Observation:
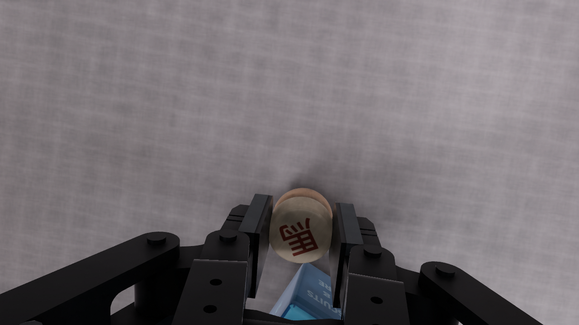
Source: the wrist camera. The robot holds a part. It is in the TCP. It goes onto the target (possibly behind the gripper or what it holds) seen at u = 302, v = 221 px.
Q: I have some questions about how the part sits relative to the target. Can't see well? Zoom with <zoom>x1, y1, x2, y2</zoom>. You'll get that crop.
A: <zoom>250, 180, 360, 290</zoom>
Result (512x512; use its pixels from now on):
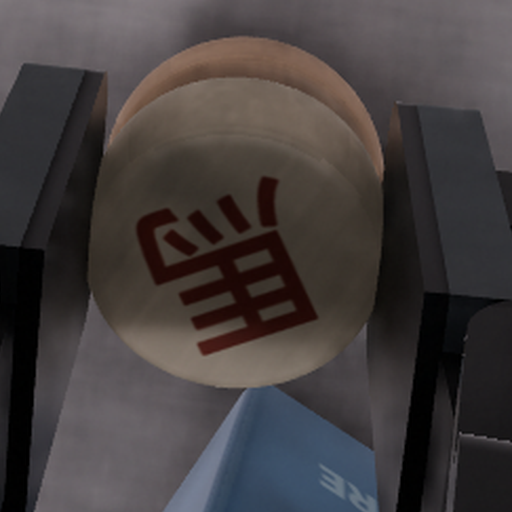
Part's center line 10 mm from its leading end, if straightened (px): (234, 233)
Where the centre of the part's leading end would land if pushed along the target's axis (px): (240, 186)
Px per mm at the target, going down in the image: 11.1
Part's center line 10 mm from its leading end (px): (232, 263)

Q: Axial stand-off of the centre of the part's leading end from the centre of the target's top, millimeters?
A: Can't tell exactly when looking along the axis: roughly 0 to 13 mm. A side view would help.

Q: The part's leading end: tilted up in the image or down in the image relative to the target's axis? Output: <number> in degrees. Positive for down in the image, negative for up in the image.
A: -15

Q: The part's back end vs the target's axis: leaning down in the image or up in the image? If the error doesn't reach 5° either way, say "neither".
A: Down
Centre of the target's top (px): (242, 192)

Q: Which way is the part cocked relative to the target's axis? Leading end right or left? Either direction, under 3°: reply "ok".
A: ok
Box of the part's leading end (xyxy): [96, 71, 383, 323]
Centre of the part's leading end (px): (238, 201)
